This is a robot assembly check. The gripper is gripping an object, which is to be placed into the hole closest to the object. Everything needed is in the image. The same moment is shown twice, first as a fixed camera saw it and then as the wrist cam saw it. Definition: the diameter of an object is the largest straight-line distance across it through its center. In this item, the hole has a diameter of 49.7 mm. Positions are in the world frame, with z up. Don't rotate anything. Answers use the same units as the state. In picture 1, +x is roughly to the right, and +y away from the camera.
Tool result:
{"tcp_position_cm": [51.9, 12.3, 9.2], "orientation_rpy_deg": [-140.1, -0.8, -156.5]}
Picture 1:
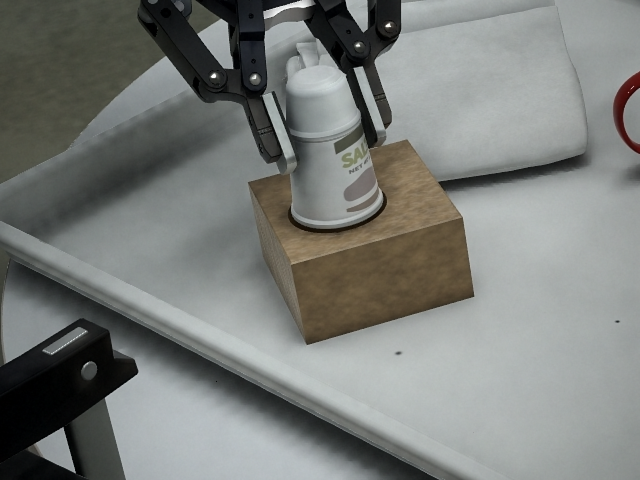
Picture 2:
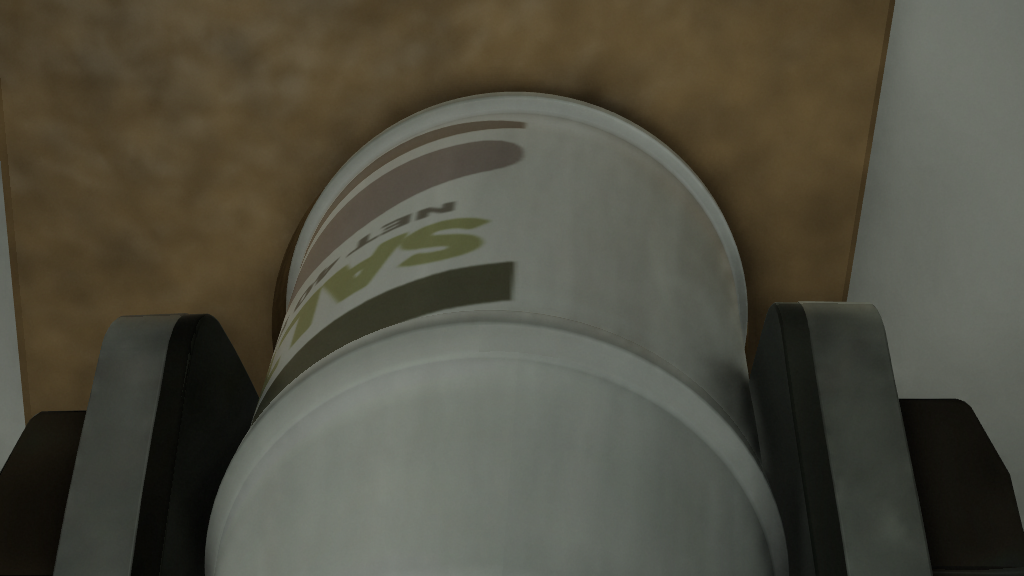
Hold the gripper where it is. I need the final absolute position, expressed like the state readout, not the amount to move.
[51.9, 12.3, 9.2]

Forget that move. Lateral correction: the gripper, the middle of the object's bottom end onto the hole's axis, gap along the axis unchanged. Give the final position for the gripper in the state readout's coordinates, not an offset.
[51.8, 12.7, 9.2]
